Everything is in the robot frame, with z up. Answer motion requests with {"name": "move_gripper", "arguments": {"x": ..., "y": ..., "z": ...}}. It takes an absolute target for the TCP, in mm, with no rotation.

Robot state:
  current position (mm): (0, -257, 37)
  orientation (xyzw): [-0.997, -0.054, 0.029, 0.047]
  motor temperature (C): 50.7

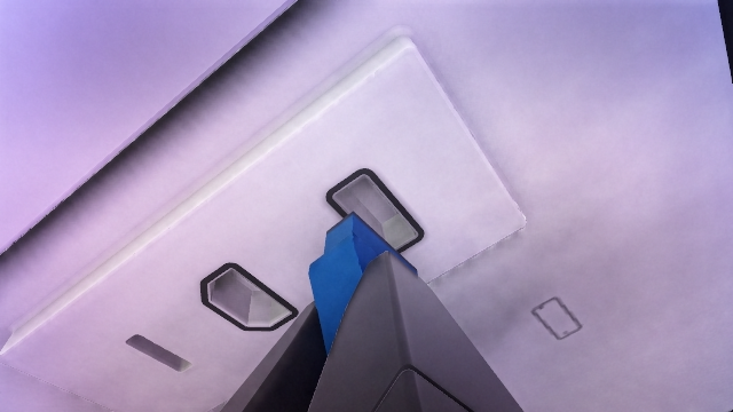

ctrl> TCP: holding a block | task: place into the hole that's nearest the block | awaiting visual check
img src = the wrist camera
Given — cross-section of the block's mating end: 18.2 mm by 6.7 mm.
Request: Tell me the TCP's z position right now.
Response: 37

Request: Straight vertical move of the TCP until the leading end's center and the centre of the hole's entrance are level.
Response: {"name": "move_gripper", "arguments": {"x": 0, "y": -257, "z": 27}}
